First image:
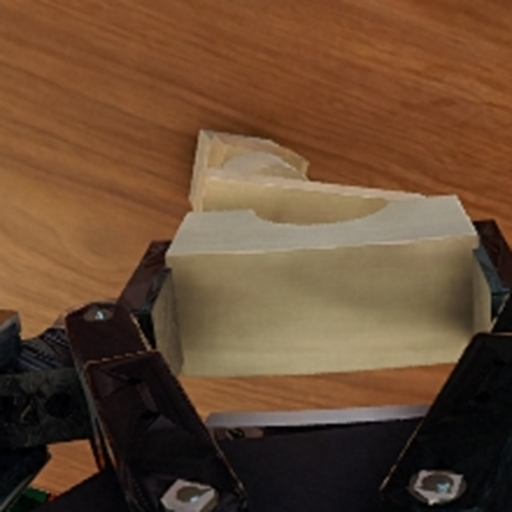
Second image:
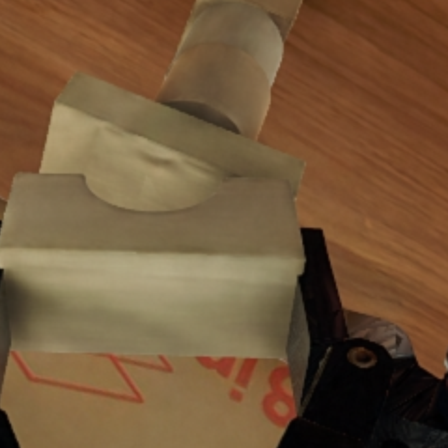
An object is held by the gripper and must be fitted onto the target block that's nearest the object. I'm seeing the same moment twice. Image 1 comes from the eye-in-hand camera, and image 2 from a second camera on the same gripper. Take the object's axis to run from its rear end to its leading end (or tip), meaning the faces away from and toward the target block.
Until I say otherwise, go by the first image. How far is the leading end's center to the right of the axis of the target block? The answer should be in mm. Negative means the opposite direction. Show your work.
Leading end at (325, 262), target block at (319, 248)
Gap along the axis ≈ 11.6 mm
Pushed straight on, it lands at (312, 249)
Its miss has a component of 6.8 px to the left
Scale that way ≈ 4.01 px/mm
Offset = 6.8 / 4.01 = 1.7 mm
Answer: -1.7
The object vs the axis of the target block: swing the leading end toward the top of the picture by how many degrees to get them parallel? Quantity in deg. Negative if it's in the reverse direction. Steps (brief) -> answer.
Leading end at (325, 262)
20 mm back along its center line: (325, 296)
If it were straight, that would be at (351, 287)
The difference has a component of 7.5 px toward the bottom of the picture
At about 4.5 px/mm, that's 7.5 / 4.5 = 1.7 mm
Its rear end leans asin(1.7 / 20) = 5° that way, so its leading end points toward the top of the picture
Answer: -5
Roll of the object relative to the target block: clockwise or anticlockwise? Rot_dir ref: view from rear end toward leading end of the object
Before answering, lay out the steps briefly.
Across its leading end, its midline runs from (193, 268) to (458, 250)
Matched to the target block, that would run from (193, 237) to (455, 281)
So it's rolled about 14° anticlockwise
Answer: Anticlockwise
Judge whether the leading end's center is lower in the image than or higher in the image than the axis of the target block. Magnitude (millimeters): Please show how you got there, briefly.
Leading end at (325, 262), target block at (319, 248)
Gap along the axis ≈ 11.6 mm
Pushed straight on, it lands at (312, 249)
Its miss has a component of 0.2 px toward the bottom of the picture
Scale that way ≈ 3.91 px/mm
Offset = 0.2 / 3.91 = 0.1 mm
Answer: Lower, 0.1 mm
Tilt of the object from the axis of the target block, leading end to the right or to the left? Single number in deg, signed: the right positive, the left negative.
15
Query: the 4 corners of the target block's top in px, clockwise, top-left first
(205, 174), (443, 202), (422, 310), (187, 292)
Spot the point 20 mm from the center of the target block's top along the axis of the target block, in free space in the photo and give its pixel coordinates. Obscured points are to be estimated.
(343, 271)
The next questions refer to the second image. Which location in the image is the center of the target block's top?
(158, 194)
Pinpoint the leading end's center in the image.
(151, 225)
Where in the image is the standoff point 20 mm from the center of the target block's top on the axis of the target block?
(133, 246)
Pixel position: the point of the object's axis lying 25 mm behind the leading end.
(148, 296)
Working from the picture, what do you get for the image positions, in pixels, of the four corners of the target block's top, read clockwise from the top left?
(52, 99), (298, 198), (256, 281), (33, 190)
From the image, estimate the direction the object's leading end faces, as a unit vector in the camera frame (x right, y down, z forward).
[0.04, -0.61, 0.79]
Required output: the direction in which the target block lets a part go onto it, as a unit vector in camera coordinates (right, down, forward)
[0.31, -0.63, 0.71]
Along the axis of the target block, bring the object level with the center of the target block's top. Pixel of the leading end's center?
(165, 195)
